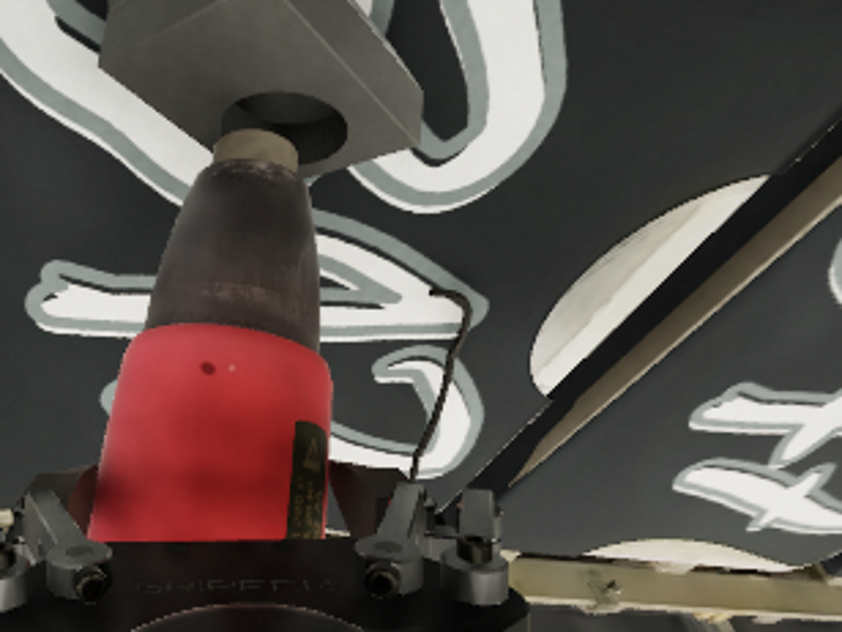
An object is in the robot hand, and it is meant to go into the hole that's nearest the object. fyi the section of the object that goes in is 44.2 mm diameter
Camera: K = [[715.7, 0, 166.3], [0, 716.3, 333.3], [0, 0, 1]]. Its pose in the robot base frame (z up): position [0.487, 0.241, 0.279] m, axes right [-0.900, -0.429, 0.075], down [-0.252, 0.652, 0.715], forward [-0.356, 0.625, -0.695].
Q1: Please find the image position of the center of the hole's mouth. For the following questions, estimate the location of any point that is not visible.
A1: (282, 131)

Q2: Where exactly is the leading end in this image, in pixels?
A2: (255, 153)

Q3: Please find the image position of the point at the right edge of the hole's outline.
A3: (347, 137)

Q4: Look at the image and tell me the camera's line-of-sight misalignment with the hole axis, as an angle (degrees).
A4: 56

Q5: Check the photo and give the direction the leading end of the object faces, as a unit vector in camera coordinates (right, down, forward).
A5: [0.15, -0.94, 0.31]

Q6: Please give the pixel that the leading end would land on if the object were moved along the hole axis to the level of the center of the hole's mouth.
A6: (256, 144)

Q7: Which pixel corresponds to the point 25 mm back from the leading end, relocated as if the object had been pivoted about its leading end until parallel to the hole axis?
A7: (247, 212)

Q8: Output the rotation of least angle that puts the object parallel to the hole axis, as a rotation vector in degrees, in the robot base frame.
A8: [-1, 0, 0]

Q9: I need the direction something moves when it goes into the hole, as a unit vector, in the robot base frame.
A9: [0.00, -0.50, -0.87]

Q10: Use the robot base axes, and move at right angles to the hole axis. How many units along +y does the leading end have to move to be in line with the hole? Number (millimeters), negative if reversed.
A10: -11

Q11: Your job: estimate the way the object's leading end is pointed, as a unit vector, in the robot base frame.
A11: [-0.01, -0.48, -0.88]

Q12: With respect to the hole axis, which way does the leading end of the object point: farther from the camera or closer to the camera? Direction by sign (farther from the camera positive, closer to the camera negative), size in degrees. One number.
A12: 1

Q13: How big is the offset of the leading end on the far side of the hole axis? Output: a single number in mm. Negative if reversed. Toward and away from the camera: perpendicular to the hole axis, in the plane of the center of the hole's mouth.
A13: 10

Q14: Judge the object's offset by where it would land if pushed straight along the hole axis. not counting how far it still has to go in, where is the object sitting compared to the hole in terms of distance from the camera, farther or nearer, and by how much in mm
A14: farther, 10 mm
